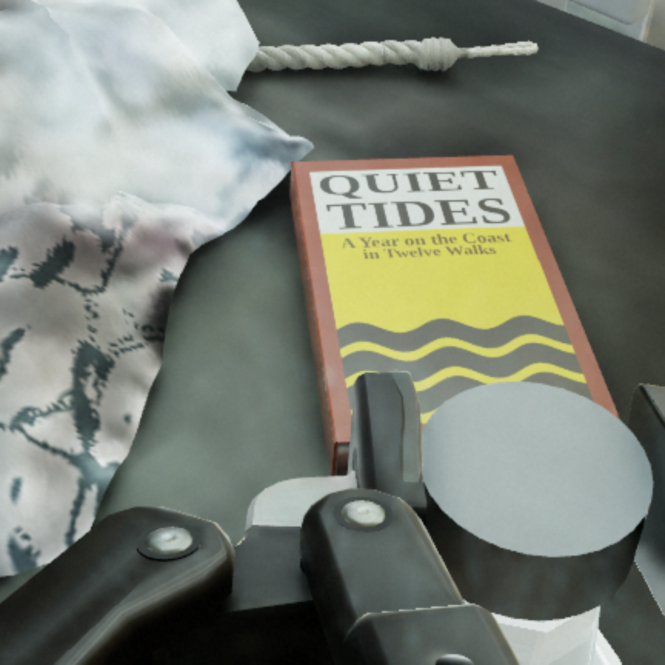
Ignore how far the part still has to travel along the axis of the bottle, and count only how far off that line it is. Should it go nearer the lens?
No

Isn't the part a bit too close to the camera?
Yes
